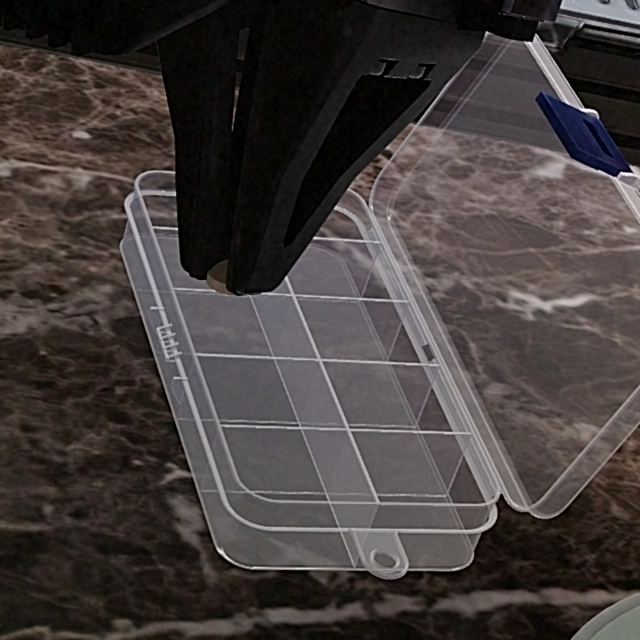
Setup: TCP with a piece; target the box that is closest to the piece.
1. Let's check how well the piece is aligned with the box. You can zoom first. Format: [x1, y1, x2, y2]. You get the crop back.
[60, 100, 380, 420]
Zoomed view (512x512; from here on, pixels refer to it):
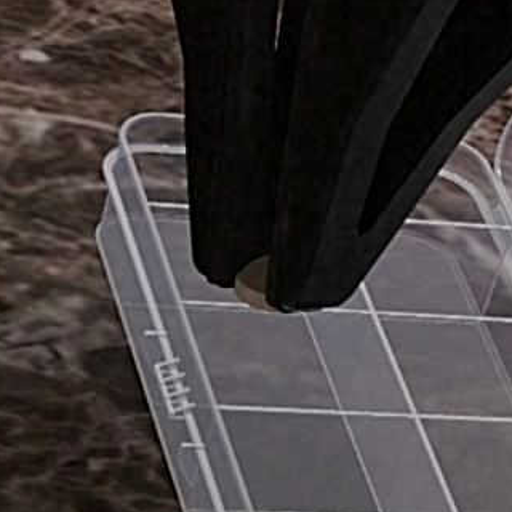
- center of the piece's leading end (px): (272, 300)
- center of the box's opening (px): (296, 358)
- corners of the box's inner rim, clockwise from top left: (181, 303), (371, 313), (412, 414), (216, 405)
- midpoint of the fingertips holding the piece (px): (269, 285)
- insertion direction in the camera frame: [-0.26, 0.79, 0.56]
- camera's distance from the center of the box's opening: 51.2 cm
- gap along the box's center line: 4.8 mm
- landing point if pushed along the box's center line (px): (265, 326)
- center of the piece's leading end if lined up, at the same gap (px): (304, 332)
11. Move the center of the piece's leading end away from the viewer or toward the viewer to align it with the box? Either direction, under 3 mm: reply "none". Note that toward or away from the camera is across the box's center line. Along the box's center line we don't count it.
toward
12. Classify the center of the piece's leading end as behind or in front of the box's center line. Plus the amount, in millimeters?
5.6 mm behind
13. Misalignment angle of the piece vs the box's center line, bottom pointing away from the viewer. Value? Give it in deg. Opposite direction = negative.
-4
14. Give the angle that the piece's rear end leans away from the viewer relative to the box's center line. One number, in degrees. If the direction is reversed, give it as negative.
4
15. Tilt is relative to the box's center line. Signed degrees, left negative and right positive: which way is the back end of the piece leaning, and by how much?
-8°
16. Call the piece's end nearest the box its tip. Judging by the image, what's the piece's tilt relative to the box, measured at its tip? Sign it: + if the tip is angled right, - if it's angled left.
8°
